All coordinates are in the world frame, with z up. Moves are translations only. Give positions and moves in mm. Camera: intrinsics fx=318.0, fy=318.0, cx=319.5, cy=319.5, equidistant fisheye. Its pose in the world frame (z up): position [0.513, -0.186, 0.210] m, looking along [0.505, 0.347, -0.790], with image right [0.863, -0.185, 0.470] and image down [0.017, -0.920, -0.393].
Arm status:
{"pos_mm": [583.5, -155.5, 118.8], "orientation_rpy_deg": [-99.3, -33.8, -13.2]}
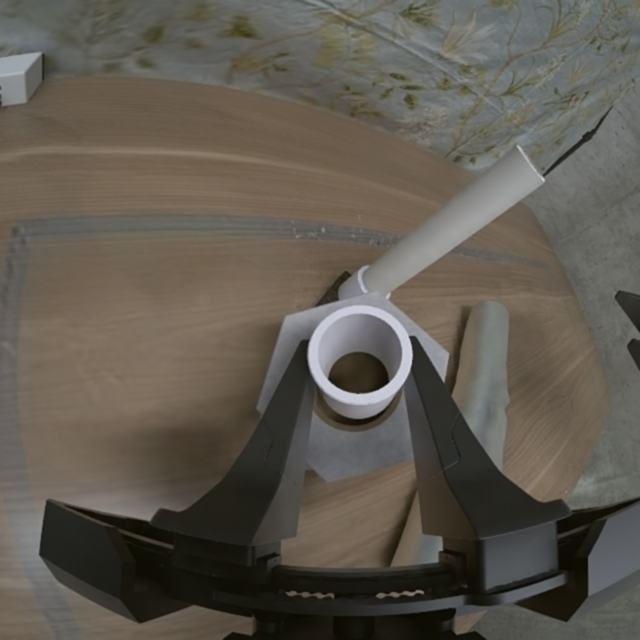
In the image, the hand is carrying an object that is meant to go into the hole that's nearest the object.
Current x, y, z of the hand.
[583.5, -155.5, 118.8]
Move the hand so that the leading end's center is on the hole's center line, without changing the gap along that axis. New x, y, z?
[581.9, -155.5, 117.7]
